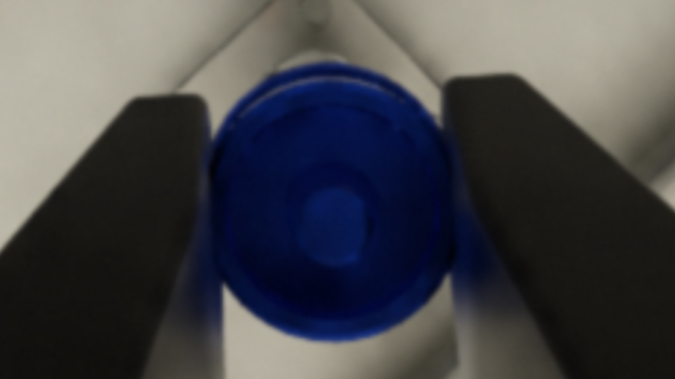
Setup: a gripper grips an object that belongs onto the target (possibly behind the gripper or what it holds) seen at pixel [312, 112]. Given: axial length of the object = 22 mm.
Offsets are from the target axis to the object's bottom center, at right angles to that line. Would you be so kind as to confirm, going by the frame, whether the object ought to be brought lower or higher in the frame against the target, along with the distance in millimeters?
Higher, 5.1 mm
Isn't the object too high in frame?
No
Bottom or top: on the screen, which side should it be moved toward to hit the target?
top
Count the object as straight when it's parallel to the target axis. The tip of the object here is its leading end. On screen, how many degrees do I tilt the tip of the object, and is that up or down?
6°, down
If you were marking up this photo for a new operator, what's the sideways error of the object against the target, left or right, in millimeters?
Right, 0.8 mm
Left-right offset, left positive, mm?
-0.8 mm
